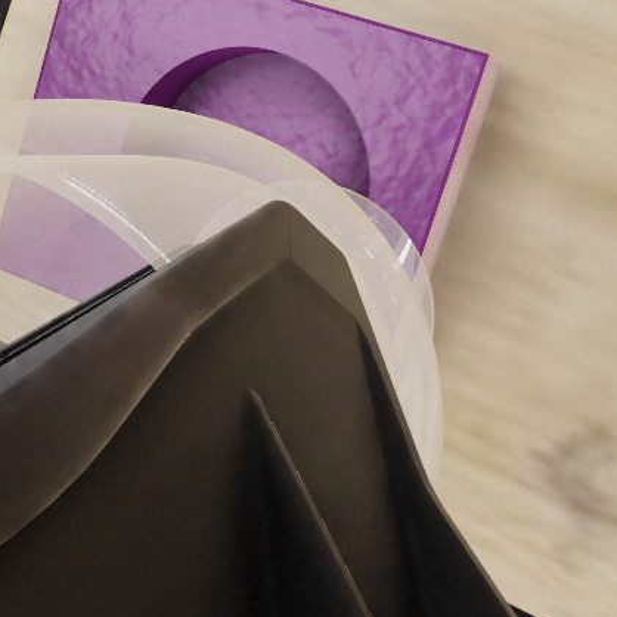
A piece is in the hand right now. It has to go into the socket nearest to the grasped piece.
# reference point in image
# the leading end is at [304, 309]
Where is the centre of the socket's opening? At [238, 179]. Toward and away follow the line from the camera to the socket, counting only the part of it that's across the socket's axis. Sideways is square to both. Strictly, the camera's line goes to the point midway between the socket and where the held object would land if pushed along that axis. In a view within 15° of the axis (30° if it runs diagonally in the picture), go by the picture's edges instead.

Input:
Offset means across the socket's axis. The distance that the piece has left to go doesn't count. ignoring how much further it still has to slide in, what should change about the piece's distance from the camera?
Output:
make it farther
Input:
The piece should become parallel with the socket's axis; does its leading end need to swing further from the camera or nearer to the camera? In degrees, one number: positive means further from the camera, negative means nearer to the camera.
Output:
1
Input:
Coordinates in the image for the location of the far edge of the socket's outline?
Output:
[128, 227]
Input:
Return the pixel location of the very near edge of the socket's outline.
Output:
[359, 127]
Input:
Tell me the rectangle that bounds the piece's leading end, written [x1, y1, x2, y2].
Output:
[185, 180, 435, 436]
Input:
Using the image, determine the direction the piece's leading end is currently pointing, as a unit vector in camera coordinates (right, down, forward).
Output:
[0.34, -0.05, 0.94]
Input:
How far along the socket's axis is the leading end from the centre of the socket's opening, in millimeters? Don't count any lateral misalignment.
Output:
1.8 mm
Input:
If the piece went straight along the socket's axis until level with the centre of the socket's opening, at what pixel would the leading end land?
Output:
[306, 307]
